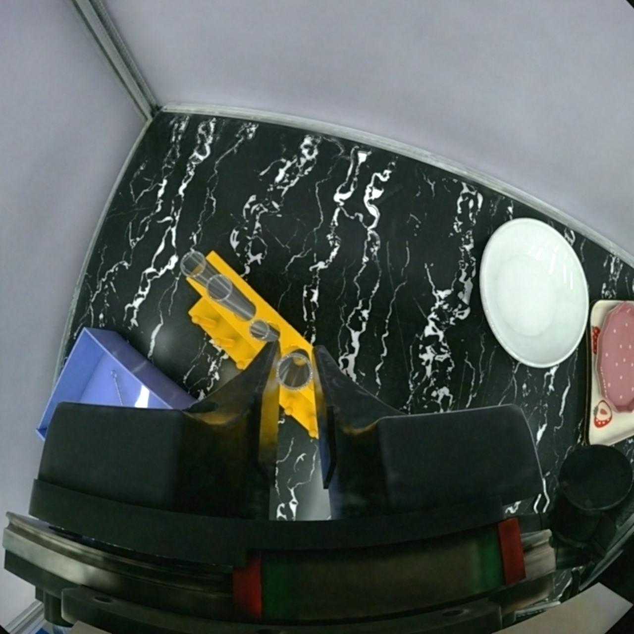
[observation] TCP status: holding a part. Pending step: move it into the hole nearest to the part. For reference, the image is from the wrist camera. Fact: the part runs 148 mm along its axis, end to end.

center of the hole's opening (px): (293, 356)
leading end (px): (300, 357)
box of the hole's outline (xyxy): [281, 345, 305, 368]
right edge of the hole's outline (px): (305, 357)
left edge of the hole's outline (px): (281, 356)
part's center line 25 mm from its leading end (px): (299, 358)
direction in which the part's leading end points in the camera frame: [-0.03, 0.08, 1.00]
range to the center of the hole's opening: 30.3 cm
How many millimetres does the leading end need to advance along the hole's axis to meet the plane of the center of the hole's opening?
Unclear when looking along the axis: roughly 4 to 35 mm. A side view would help.
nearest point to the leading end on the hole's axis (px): (292, 357)
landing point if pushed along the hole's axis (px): (300, 356)
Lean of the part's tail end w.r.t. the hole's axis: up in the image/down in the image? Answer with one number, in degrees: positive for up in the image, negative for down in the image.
-1.1
